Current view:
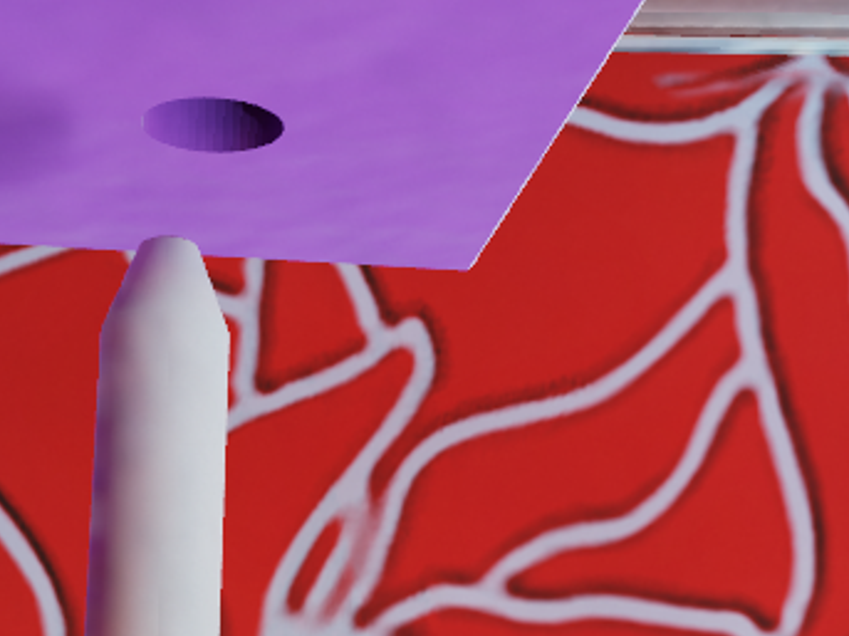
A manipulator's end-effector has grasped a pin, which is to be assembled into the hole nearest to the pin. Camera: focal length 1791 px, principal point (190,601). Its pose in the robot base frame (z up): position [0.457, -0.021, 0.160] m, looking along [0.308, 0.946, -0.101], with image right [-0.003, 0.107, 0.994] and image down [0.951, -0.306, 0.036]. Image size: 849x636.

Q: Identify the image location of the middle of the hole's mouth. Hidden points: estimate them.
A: (212,126)
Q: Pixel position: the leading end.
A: (168,245)
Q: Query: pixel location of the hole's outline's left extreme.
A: (140,122)
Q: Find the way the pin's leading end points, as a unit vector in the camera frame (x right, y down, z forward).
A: [0.04, -0.97, 0.24]
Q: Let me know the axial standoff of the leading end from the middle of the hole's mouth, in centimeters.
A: 1.0 cm
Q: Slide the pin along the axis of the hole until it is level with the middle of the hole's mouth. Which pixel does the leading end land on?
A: (176,99)
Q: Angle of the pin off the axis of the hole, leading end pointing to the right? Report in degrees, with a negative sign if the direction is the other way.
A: -0.4
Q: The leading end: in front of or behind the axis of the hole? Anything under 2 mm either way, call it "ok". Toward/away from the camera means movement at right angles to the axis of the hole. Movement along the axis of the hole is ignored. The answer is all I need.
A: in front
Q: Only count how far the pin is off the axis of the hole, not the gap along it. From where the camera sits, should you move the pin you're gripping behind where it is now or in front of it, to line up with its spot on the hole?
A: Behind
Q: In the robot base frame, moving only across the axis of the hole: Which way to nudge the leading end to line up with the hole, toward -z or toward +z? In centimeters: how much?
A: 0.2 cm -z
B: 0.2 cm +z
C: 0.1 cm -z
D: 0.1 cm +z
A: B
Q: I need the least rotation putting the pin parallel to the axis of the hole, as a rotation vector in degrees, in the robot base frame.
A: [1, 1, 7]
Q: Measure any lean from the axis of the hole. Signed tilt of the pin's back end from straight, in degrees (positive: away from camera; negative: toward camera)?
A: -7.4°
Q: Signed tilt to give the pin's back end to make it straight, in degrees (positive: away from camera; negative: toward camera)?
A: +7.4°
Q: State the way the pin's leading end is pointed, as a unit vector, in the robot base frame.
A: [-0.85, 0.53, -0.02]
